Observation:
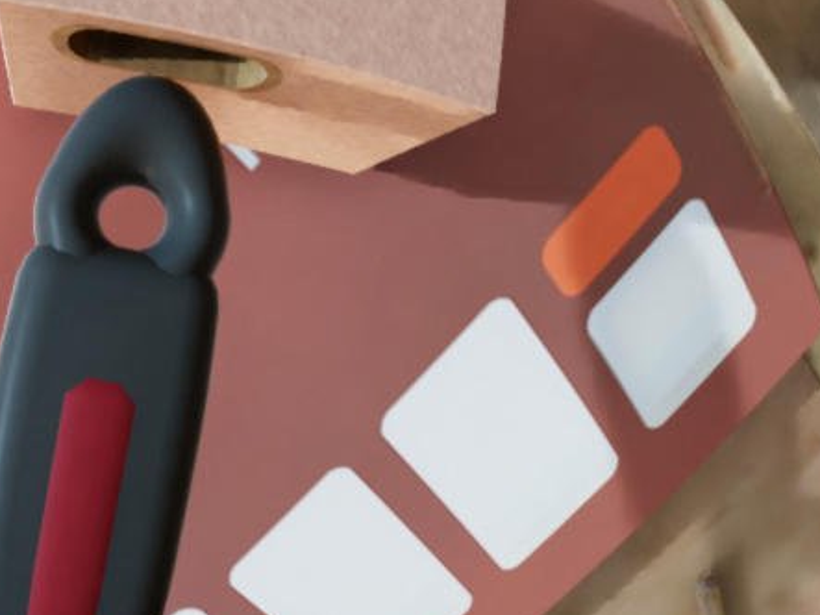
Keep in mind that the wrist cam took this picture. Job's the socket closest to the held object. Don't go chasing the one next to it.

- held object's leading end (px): (159, 77)
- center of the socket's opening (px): (166, 59)
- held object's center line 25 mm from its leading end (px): (127, 248)
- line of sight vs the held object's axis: 71°
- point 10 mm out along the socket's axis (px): (154, 126)
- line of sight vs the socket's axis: 72°
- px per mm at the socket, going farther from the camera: 2.2
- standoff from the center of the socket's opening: 2.3 mm
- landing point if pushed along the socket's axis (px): (161, 62)
